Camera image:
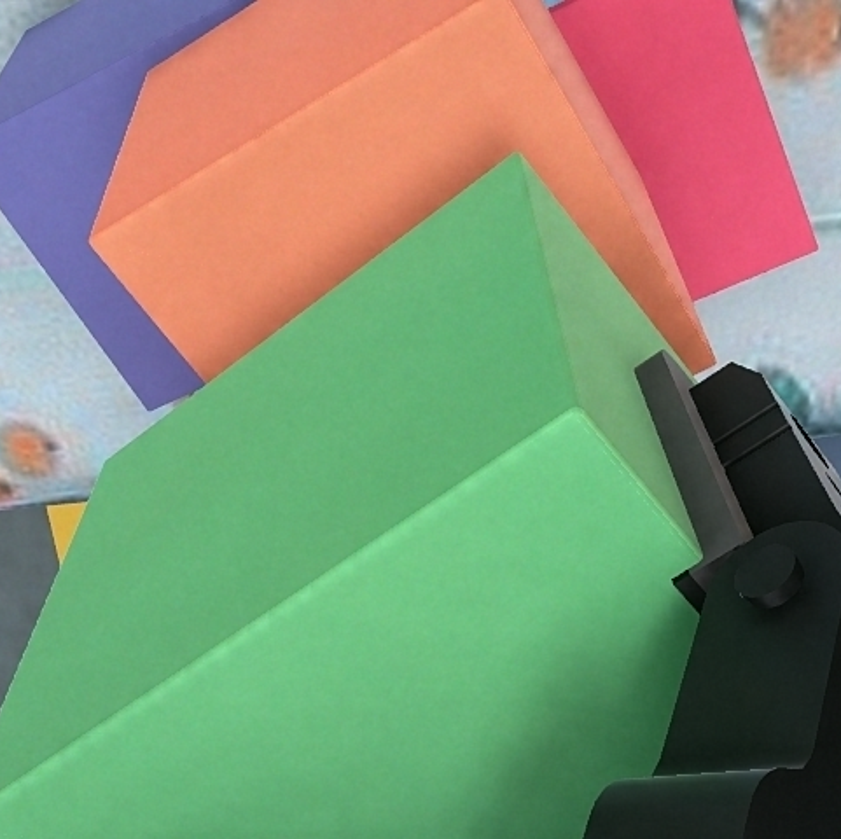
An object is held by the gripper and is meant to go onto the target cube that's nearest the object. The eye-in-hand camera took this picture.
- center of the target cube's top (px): (412, 305)
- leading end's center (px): (459, 496)
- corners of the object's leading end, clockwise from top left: (102, 461), (517, 148), (814, 532), (414, 770)
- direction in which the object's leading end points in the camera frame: [0.04, -0.46, 0.89]
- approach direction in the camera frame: [0.00, -0.57, 0.82]
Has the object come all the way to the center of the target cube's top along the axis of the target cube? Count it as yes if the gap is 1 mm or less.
no
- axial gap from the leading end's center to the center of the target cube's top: 30.0 mm
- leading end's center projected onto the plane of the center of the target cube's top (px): (447, 379)
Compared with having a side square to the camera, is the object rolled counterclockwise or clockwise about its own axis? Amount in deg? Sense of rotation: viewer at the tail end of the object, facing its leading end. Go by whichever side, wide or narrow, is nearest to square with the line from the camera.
counterclockwise, 34 degrees
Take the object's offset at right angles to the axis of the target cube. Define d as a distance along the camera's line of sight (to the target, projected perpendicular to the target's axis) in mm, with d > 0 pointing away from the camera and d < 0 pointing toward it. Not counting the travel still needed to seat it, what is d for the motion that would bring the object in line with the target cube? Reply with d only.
-13.8
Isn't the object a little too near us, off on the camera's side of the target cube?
No
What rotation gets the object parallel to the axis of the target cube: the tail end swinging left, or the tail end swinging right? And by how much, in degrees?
right, 1 degree
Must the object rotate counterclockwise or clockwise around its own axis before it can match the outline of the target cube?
clockwise
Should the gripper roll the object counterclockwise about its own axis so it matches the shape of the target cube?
no
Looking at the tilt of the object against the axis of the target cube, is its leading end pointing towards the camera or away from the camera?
away
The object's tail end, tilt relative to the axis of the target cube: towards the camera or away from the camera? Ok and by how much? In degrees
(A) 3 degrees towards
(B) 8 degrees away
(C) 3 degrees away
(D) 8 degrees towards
D
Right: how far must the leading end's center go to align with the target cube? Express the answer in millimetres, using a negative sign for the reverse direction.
-4.6
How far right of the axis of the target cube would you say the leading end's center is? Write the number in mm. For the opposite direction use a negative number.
4.6
